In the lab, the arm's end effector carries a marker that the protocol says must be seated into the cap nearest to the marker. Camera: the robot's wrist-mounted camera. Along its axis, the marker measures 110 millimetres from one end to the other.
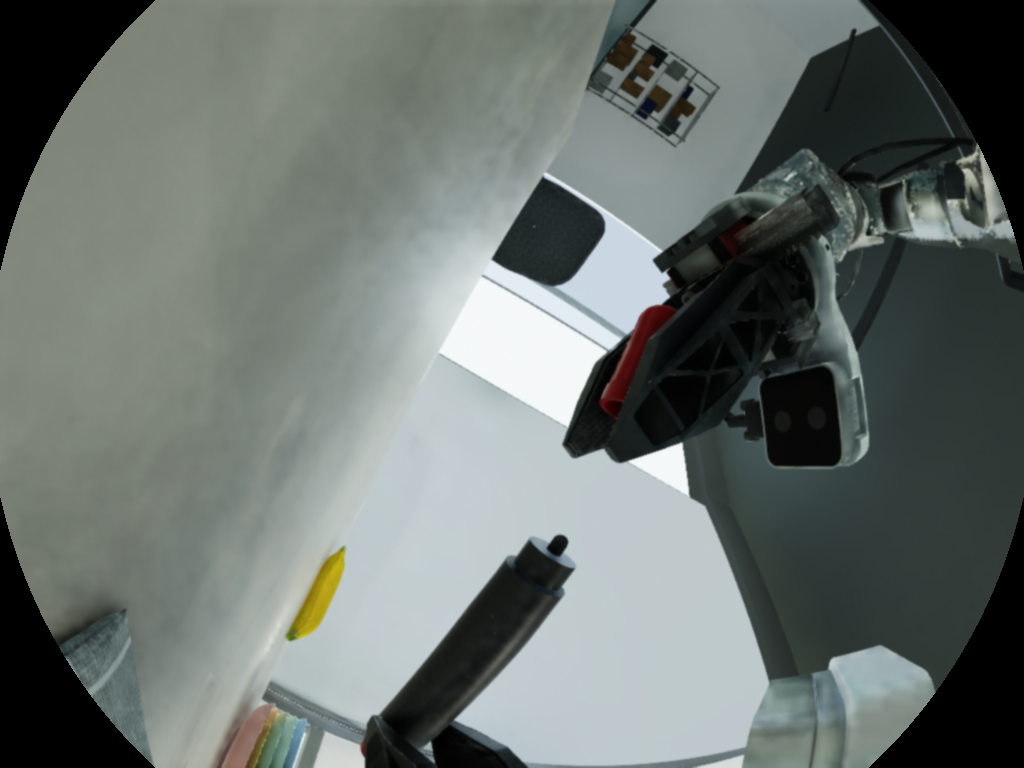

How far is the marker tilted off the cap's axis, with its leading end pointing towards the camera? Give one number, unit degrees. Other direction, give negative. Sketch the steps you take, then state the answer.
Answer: Leading end at (564, 535)
50 mm back along its center line: (461, 667)
If it were straight, that would be at (474, 688)
The difference has a component of 9.6 px farther from the camera
At about 1.69 px/mm, that's 9.6 / 1.69 = 5.7 mm
Its back end leans asin(5.7 / 50) = 7° that way, so its leading end points closer to the camera
Final answer: +7
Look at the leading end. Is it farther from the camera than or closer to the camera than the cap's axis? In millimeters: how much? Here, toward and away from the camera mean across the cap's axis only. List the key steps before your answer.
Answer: Leading end at (564, 535), cap at (630, 414)
Gap along the axis ≈ 35.7 mm
Pushed straight in, it lands at (623, 411)
Its miss has a component of 1.0 px closer to the camera
Scale that way ≈ 1.17 px/mm
Offset = 1.0 / 1.17 = 0.9 mm
Final answer: Closer, 0.9 mm
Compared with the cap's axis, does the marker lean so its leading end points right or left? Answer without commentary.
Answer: Right
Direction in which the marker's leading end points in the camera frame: [0.54, -0.83, 0.10]
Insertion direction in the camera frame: [0.46, -0.85, 0.25]
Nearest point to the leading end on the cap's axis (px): (571, 538)
